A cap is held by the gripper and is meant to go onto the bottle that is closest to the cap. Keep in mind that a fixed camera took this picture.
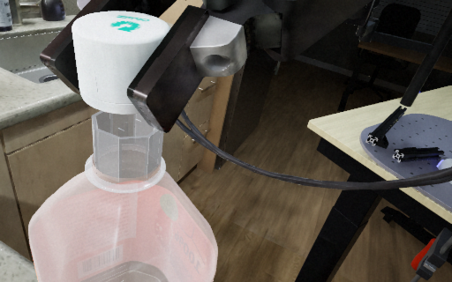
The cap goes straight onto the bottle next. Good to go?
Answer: Not yet. Swing the cap's rear end 6° to the right and 5° further from the camera, pivoting on its lower end. Then push it straight on.
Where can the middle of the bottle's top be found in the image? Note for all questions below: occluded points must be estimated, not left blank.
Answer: [128, 120]
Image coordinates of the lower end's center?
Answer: [129, 90]
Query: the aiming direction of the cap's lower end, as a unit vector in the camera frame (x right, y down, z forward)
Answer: [-0.12, 0.78, 0.62]
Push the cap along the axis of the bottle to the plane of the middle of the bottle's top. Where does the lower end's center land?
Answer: [129, 120]
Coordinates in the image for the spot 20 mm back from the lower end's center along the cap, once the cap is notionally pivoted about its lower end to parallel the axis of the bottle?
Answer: [131, 34]
